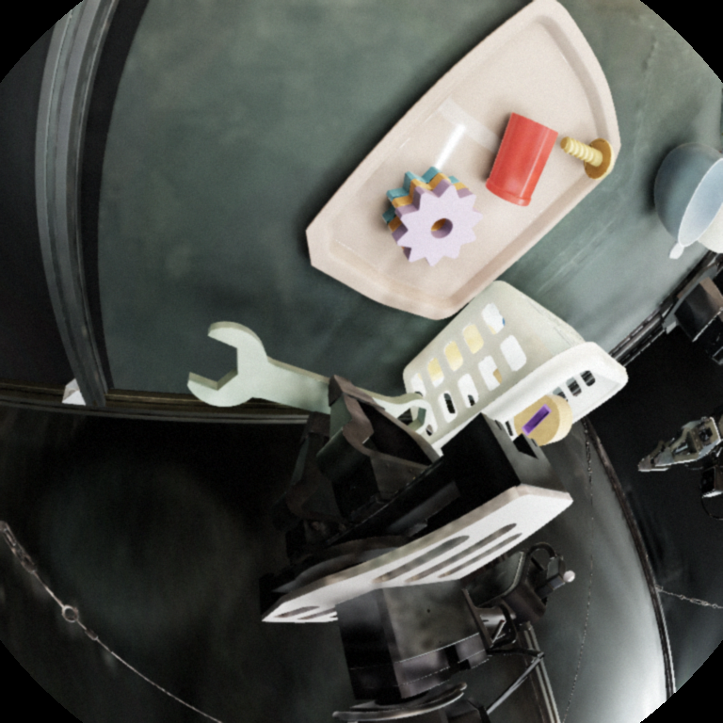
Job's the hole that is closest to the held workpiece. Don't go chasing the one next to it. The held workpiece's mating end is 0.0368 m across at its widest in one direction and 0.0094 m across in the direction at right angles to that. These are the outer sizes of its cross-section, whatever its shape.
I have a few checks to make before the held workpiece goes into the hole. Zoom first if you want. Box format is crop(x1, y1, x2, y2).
crop(210, 180, 660, 630)
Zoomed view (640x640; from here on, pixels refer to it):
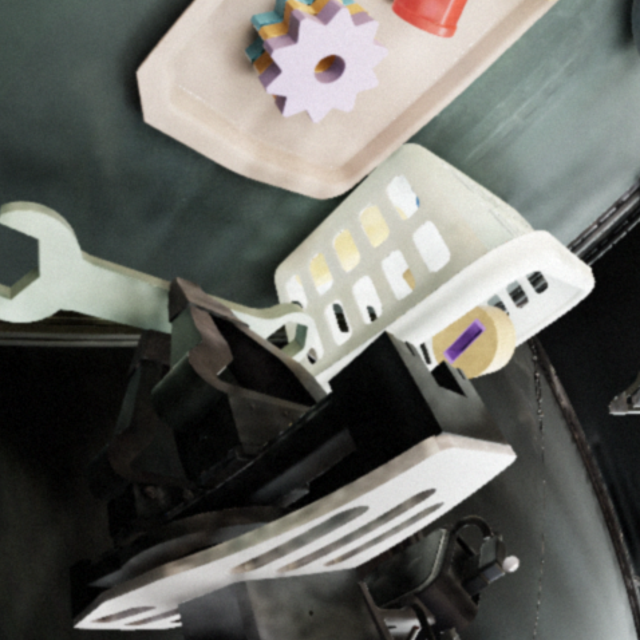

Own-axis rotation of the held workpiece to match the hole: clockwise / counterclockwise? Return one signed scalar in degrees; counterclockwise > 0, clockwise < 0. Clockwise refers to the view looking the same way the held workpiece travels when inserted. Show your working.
Across its leading end, its midline runs from [297, 356] to [311, 334]
Matched to the hole, that would run from [295, 354] to [313, 336]
So it's rolled about 15° counterclockwise
Answer: -15

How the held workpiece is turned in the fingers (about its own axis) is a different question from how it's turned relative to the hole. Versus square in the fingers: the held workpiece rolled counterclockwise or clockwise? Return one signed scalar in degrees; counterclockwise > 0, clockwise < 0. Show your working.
Across its leading end, its midline runs from [297, 356] to [311, 334]
Square in the fingers, that would run from [295, 354] to [313, 336]
So it's rolled about 15° counterclockwise
Answer: 15

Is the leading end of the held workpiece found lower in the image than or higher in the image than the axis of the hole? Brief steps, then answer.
Leading end at [304, 345], hole at [463, 341]
Gap along the axis ≈ 204.0 mm
Pushed straight in, it lands at [459, 337]
Its miss has a component of 4.6 px up in the image
Scale that way ≈ 1.15 px/mm
Offset = 4.6 / 1.15 = 4.0 mm
Answer: higher

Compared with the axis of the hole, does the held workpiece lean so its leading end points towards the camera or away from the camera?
away

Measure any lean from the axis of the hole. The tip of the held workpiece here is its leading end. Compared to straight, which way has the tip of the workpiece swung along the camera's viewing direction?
Away from the camera

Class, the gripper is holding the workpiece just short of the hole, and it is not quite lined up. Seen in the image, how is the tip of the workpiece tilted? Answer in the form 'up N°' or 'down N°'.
down 11°

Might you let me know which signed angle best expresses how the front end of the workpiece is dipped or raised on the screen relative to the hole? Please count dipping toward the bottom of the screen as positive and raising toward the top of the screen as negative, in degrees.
+11°

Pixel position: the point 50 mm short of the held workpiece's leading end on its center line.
[233, 326]

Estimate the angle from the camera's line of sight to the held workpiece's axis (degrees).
42 deg

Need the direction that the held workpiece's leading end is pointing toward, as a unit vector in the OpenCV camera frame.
[0.77, 0.30, 0.56]

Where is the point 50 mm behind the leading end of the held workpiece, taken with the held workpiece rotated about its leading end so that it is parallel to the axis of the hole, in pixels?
[228, 346]
